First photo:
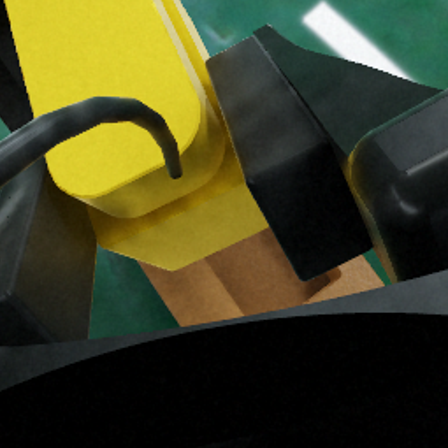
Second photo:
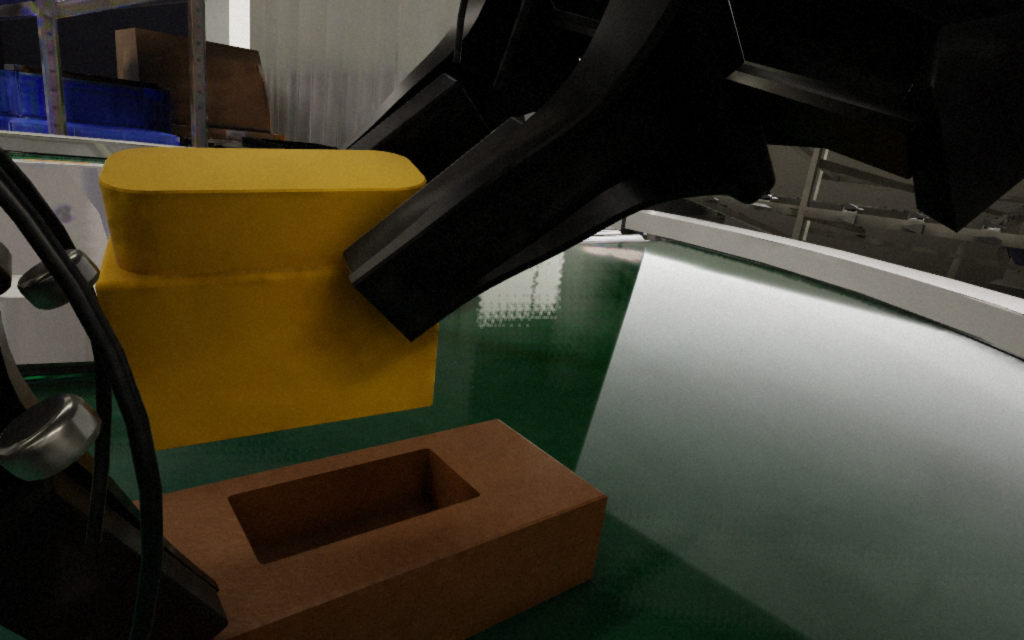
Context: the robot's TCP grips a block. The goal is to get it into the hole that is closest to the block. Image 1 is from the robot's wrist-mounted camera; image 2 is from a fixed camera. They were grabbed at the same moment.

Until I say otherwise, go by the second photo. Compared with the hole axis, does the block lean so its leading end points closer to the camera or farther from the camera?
farther

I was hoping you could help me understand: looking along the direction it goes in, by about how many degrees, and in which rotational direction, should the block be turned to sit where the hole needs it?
12° counterclockwise

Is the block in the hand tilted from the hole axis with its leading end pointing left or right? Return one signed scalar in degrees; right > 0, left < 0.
3

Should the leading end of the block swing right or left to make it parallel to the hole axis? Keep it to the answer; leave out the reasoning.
left

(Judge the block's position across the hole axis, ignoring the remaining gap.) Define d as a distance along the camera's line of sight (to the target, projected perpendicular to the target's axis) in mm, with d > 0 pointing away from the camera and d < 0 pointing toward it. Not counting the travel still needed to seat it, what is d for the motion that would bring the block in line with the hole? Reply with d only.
12.9

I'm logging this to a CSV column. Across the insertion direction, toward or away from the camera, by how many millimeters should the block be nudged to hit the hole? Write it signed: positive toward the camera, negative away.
-12.9
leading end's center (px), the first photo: (180, 135)
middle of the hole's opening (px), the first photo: (242, 224)
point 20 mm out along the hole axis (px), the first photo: (244, 210)
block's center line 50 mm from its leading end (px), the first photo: (94, 44)
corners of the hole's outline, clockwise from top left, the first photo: (145, 172), (225, 119), (343, 275), (259, 337)
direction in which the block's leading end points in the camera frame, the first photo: [0.35, 0.35, 0.87]
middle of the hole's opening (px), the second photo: (359, 496)
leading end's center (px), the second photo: (290, 387)
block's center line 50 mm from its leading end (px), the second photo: (276, 188)
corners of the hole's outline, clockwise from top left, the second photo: (226, 496), (428, 447), (482, 495), (260, 565)
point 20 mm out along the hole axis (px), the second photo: (363, 434)
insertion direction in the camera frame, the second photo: [-0.12, 0.95, 0.28]
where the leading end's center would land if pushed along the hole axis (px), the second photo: (287, 527)
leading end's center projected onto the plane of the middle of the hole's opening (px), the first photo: (190, 177)

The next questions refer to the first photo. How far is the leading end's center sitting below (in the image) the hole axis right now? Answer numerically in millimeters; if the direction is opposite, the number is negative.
-15.9

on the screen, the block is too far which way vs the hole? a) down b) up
b
